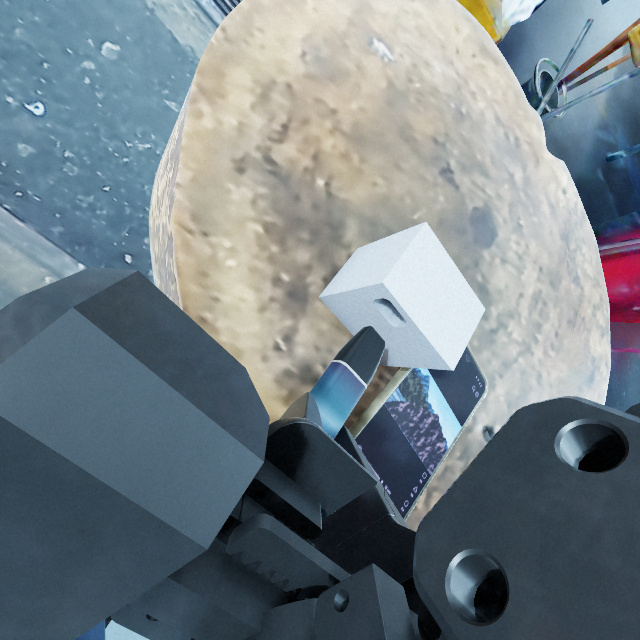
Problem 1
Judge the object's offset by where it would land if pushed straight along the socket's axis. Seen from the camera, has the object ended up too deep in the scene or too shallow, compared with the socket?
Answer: Too deep
